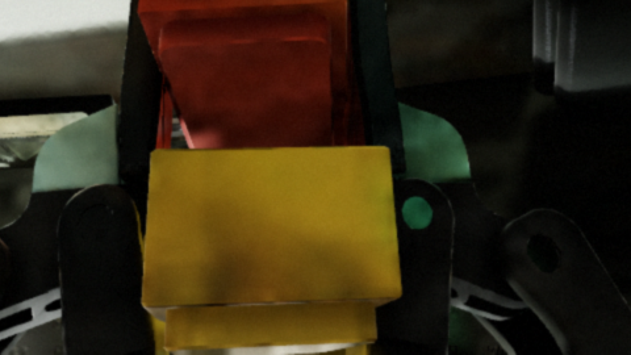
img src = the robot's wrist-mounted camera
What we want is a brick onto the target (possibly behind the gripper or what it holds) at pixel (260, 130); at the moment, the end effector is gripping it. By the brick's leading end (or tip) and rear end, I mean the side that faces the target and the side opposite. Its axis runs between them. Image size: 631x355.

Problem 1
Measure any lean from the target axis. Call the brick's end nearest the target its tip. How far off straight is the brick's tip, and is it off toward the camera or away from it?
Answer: 10°, toward the camera
